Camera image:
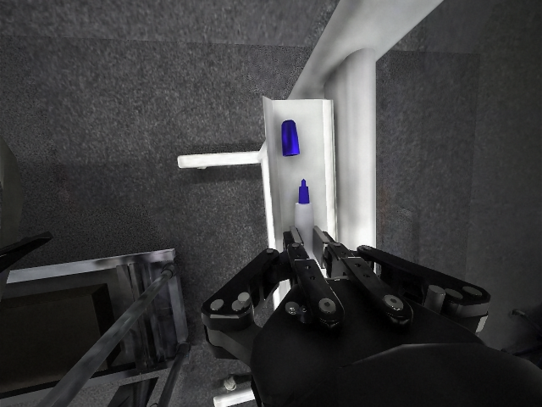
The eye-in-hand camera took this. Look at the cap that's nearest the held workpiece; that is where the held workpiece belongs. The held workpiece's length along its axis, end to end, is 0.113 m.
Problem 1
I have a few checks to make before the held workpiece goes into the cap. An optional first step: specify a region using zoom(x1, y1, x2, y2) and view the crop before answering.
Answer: zoom(250, 120, 350, 220)
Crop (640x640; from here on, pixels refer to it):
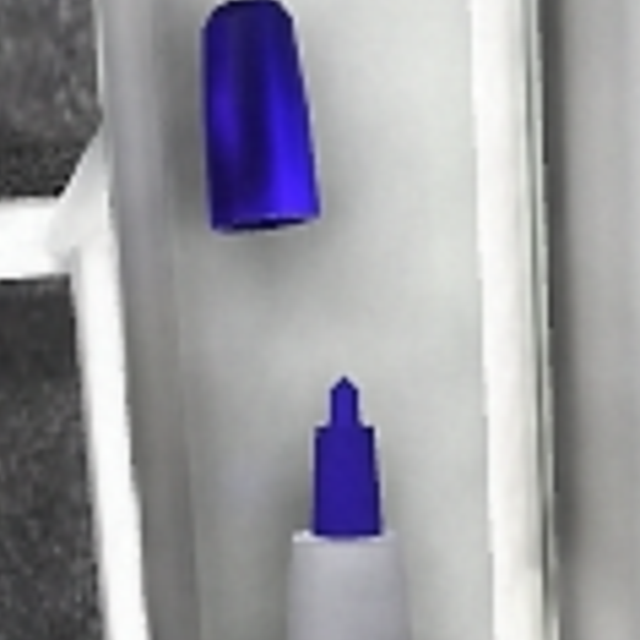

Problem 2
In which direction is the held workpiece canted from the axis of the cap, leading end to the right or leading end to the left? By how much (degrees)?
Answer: 4° right

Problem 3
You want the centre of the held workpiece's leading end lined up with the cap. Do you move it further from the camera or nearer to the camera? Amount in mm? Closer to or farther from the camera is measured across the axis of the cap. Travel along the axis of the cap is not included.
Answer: Hard to tell from this view: somewhere between 17 mm nearer and 9 mm further. A closer look or another angle would help.

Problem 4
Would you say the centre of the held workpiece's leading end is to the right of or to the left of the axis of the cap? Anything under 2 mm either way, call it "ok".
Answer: Right

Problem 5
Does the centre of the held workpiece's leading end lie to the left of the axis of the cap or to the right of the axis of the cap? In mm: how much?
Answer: 9 mm right
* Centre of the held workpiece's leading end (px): [343, 375]
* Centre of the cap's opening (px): [265, 224]
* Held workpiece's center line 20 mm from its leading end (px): [346, 519]
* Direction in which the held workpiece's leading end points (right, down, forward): [-0.05, -0.99, -0.14]
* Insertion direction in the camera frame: [-0.11, -0.98, -0.14]
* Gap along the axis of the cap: 22 mm
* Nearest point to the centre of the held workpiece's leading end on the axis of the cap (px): [280, 382]
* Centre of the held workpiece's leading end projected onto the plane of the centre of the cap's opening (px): [329, 214]
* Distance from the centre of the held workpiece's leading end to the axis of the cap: 9 mm
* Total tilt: 4°
